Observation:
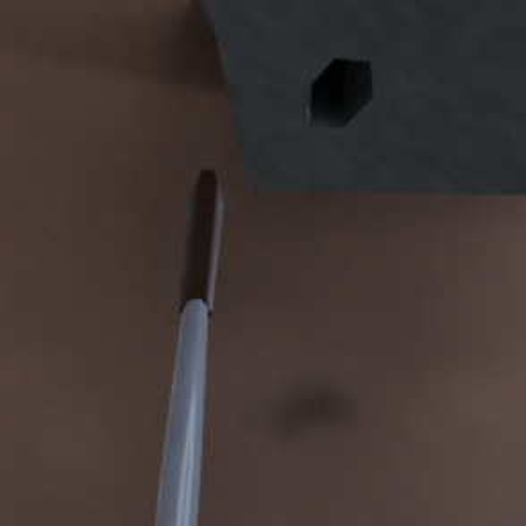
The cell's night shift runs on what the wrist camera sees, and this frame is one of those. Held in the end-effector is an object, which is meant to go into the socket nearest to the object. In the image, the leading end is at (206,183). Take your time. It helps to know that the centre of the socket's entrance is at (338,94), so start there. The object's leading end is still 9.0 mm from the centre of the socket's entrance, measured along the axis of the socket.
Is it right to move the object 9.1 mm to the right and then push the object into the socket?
Yes. It's already straight, so go ahead.
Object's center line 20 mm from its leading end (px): (182,458)
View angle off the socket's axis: 55°
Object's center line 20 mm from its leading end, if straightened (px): (176,456)
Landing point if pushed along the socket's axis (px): (218,80)
